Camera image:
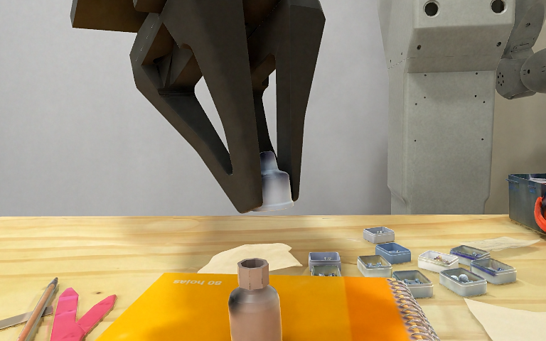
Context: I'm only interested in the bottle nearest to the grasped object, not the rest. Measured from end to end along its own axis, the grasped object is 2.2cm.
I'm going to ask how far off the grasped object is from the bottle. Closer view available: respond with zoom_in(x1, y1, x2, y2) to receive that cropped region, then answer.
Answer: zoom_in(180, 131, 390, 341)
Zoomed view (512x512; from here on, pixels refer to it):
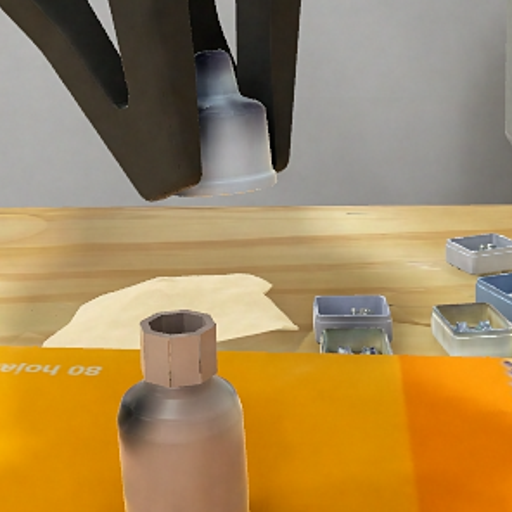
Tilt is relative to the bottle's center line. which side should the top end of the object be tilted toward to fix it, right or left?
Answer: right
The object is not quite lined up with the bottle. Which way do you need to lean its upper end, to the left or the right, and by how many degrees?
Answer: To the right, 5°
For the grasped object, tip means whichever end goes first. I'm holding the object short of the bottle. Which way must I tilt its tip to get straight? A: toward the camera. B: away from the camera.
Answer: B
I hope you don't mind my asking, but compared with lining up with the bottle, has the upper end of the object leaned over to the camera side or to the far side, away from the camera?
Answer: Far side
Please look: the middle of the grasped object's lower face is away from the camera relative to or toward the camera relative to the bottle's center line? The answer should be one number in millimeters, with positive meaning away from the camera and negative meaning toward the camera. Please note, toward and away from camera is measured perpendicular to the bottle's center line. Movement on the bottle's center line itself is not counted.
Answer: -2.4
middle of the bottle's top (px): (177, 323)
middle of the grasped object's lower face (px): (224, 188)
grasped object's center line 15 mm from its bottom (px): (214, 95)
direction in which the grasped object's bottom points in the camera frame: [0.11, 0.99, 0.03]
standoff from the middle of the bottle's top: 23.0 mm
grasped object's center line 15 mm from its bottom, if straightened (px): (221, 95)
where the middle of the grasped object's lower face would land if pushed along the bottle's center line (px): (228, 326)
